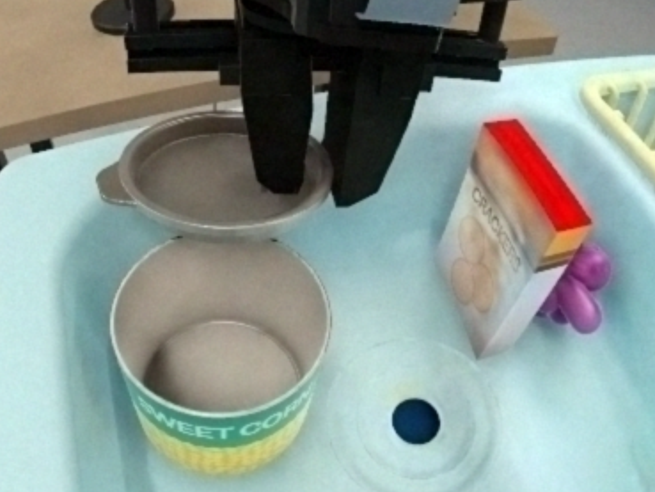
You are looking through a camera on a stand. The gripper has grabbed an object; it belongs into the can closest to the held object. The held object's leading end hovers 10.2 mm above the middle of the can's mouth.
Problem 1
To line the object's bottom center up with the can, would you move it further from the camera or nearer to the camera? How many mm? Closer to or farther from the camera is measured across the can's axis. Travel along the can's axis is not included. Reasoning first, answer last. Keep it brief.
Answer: Bottom at (225, 184), can at (220, 312)
Gap along the axis ≈ 10.2 mm
Pushed straight in, it lands at (226, 208)
Its miss has a component of 103.6 px further from the camera
Scale that way ≈ 2.74 px/mm
Offset = 103.6 / 2.74 = 37.8 mm
Final answer: nearer, 37.8 mm
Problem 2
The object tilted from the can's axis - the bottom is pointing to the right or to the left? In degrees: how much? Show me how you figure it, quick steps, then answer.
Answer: Bottom at (225, 184)
10 mm back along its center line: (226, 155)
If it were straight, that would be at (224, 159)
The difference has a component of 1.7 px to the right
At about 3.51 px/mm, that's 1.7 / 3.51 = 0.5 mm
Its back end leans asin(0.5 / 10) = 3° that way, so its bottom points to the left
Final answer: left, 3°
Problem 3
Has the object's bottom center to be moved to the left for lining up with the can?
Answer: yes
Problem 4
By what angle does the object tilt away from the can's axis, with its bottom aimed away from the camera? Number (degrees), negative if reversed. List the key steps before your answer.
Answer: Bottom at (225, 184)
10 mm back along its center line: (226, 155)
If it were straight, that would be at (224, 159)
The difference has a component of 3.8 px further from the camera
At about 2.34 px/mm, that's 3.8 / 2.34 = 1.6 mm
Its back end leans asin(1.6 / 10) = 9° that way, so its bottom points nearer to the camera
Final answer: -9
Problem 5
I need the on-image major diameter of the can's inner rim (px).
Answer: 213 px
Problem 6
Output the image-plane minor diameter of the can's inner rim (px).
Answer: 182 px
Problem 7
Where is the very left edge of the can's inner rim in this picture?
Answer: (113, 314)
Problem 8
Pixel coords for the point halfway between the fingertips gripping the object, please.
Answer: (312, 179)
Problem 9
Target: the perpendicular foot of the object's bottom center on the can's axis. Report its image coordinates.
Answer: (219, 290)
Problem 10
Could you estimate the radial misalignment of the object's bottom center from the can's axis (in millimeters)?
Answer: 37.9 mm
